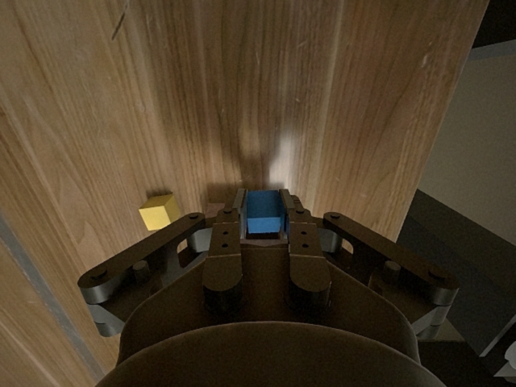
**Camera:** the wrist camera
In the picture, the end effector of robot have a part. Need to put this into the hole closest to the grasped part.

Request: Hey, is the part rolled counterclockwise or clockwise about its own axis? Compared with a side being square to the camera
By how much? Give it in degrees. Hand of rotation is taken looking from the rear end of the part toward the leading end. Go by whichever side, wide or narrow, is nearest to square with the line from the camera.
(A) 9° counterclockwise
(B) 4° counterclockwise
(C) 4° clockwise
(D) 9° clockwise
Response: B

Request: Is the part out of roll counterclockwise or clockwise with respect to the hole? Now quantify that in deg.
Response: 2° counterclockwise

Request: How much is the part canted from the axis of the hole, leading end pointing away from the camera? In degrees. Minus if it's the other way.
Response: +5

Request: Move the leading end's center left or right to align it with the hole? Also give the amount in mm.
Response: 0.6 mm left

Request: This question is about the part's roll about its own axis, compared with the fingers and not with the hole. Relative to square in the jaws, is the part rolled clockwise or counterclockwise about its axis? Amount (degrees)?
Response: 3° counterclockwise

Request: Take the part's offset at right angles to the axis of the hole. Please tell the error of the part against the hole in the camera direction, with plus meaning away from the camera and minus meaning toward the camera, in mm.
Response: +3.1 mm

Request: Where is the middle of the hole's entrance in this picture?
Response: (262, 224)

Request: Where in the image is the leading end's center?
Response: (263, 219)

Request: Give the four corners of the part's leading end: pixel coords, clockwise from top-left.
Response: (248, 207), (276, 206), (279, 232), (248, 233)

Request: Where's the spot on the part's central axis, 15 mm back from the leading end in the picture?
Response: (263, 210)

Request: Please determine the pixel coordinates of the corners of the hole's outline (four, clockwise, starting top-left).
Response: (245, 210), (278, 210), (280, 239), (244, 239)

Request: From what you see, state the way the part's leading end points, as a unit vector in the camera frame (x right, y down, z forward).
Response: [0.01, 0.58, 0.82]

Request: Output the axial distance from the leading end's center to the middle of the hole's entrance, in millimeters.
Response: 3.0

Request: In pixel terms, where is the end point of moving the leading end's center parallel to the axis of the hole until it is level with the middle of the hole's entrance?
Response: (263, 221)

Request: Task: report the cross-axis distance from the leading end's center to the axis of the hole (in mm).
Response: 3.1
